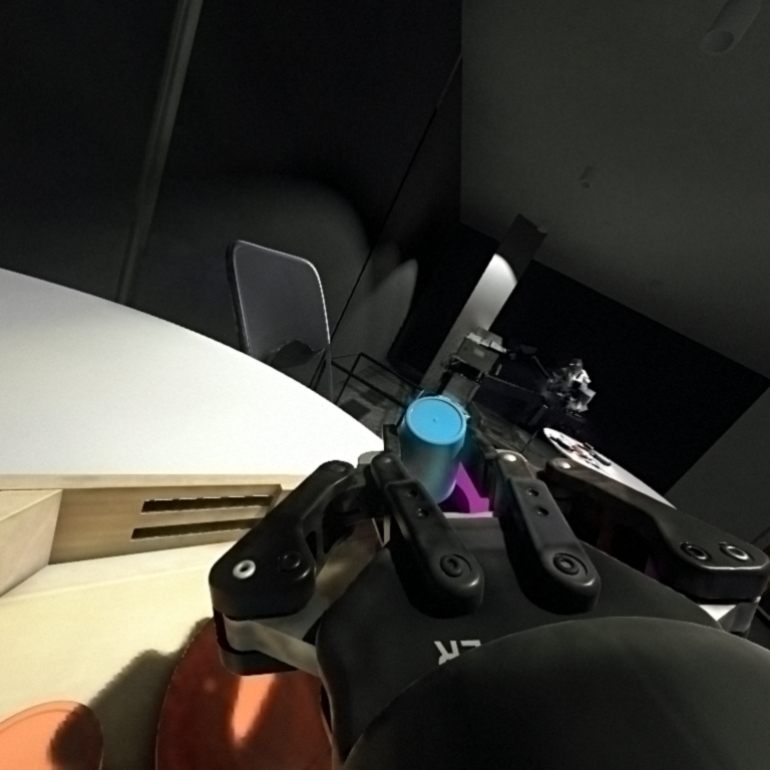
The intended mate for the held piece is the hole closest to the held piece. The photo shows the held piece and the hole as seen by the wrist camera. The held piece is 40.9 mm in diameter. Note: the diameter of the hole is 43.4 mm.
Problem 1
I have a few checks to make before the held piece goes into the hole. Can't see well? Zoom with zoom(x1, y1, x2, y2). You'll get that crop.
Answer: zoom(300, 390, 520, 610)
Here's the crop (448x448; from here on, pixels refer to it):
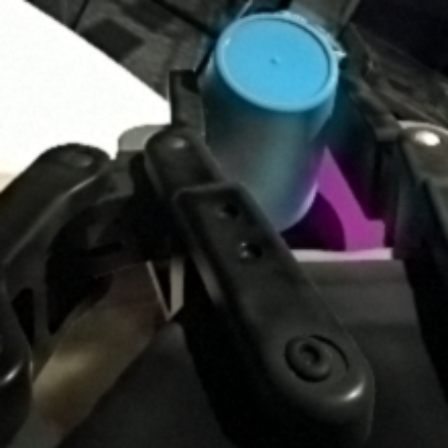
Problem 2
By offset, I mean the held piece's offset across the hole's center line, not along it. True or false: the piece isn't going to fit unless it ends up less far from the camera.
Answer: True
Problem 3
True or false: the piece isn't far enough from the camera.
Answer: False
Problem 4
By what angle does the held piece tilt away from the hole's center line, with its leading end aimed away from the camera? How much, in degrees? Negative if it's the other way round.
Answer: 3
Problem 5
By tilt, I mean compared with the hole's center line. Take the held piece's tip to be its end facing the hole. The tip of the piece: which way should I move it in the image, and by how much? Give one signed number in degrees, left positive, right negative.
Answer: -9°
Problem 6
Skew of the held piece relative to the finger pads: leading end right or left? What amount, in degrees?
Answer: 1 deg left
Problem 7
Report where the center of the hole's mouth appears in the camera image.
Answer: [277, 236]
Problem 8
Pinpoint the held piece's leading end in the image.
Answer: [248, 169]
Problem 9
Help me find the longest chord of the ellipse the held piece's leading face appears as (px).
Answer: 140
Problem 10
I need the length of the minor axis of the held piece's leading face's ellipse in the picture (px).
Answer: 122
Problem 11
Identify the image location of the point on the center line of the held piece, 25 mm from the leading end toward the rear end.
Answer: [259, 123]
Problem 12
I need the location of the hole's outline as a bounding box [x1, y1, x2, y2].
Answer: [211, 176, 345, 304]
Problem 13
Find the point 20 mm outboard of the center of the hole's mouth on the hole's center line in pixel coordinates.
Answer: [276, 205]
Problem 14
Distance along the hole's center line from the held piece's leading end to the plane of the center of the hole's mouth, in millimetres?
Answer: 34 mm
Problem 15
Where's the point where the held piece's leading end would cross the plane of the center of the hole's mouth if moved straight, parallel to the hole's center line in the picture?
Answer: [251, 223]
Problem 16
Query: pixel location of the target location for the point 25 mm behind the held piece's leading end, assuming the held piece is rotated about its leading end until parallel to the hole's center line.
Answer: [244, 119]
